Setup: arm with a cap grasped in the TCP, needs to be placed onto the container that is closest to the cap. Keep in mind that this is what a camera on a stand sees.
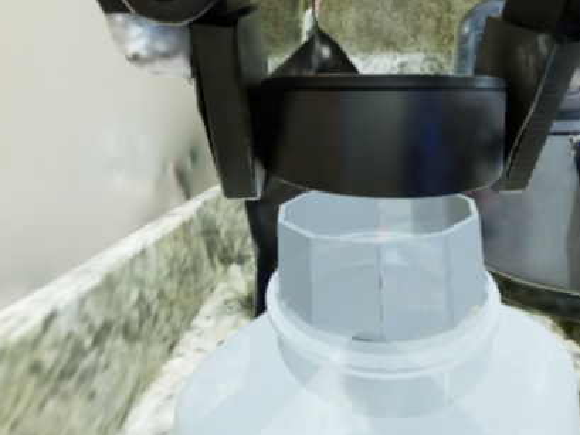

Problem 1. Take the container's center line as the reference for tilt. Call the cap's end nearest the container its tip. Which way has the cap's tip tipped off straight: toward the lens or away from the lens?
Away from the lens, by 6°.
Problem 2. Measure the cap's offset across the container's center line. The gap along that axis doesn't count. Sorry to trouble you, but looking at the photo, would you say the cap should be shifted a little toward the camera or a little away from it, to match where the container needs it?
away
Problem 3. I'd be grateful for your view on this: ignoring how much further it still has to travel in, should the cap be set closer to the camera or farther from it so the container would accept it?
farther
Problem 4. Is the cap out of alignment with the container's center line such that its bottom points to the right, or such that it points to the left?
left
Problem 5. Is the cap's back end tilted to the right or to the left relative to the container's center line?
right
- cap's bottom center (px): (376, 157)
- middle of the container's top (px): (374, 202)
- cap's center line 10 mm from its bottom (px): (376, 117)
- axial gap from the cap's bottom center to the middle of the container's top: 11.9 mm
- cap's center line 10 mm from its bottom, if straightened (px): (374, 117)
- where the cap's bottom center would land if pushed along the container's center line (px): (379, 206)
